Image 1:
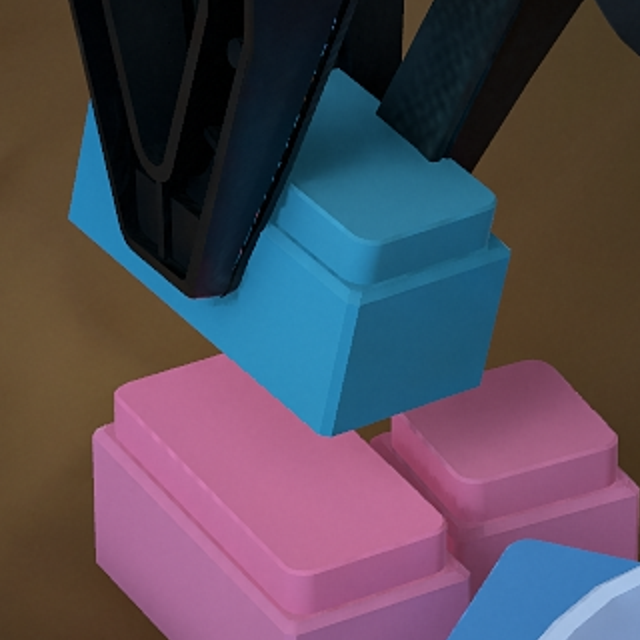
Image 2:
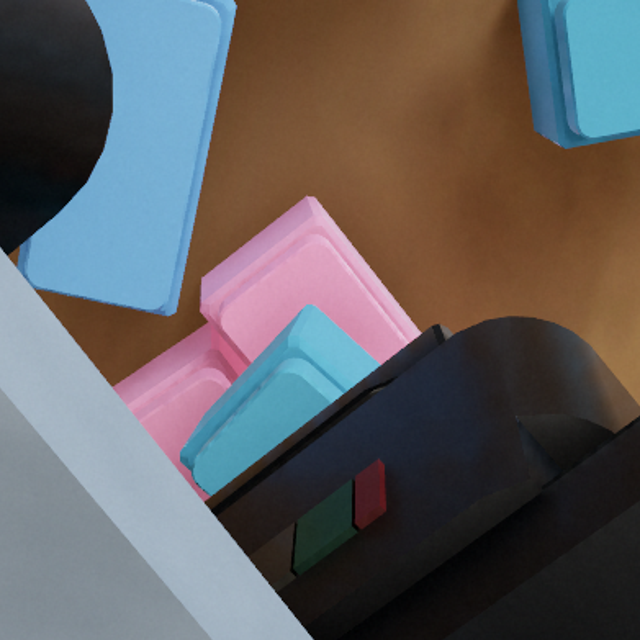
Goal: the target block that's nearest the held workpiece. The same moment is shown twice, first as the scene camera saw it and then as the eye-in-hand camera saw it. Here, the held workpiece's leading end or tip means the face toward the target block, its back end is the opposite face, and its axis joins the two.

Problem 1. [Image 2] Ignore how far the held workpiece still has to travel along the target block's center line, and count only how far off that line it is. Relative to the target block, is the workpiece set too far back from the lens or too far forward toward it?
Too far back from the lens, 6.5 mm.

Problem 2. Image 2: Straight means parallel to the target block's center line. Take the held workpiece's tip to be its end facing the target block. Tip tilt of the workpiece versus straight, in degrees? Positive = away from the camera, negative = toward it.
+3.9°

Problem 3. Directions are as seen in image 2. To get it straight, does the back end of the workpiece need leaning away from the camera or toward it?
Away from the camera

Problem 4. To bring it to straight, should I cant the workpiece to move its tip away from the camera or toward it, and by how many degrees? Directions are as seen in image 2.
Tip toward the camera, 3.9°

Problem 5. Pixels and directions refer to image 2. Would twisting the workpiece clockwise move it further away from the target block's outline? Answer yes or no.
No

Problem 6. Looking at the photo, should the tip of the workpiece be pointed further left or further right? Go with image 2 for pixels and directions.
It should be pointed further left.

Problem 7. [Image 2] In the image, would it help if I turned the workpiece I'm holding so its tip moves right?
No

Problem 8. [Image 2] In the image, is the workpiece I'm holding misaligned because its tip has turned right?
Yes
